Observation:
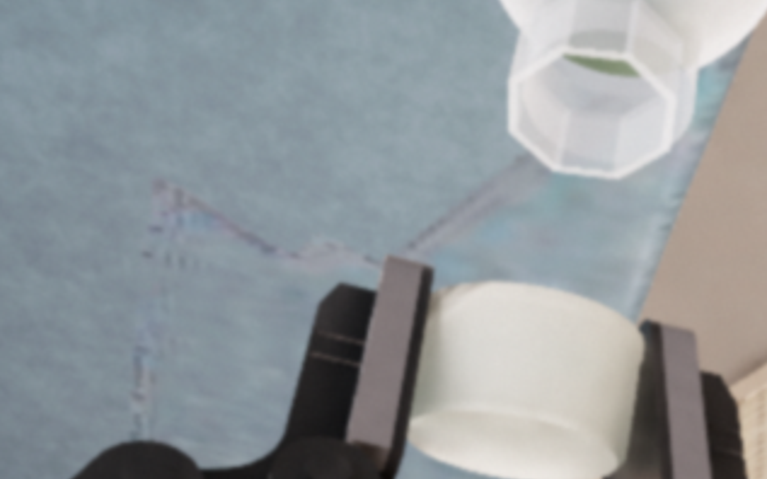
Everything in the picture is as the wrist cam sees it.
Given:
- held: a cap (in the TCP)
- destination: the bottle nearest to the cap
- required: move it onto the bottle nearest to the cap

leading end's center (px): (530, 331)
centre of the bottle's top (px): (591, 115)
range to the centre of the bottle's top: 19.8 cm
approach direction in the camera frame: [0.13, -0.73, 0.67]
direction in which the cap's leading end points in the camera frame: [0.15, -0.89, 0.42]
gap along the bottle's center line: 31.3 mm
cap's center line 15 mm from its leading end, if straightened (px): (514, 419)
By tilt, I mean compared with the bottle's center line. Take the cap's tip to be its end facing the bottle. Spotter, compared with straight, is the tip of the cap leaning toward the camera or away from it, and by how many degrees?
Toward the camera, 17°
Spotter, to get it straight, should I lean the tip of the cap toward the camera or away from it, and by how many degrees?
Away from the camera, 17°
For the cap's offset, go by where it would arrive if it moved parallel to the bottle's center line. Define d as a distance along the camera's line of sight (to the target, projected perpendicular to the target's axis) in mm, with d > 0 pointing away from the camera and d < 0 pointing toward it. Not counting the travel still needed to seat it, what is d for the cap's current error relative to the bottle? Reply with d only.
13.3
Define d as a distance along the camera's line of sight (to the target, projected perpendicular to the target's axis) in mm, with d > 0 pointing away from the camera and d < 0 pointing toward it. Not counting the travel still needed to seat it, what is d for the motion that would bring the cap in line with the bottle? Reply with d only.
-13.3
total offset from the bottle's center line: 13.6 mm
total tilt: 17 deg
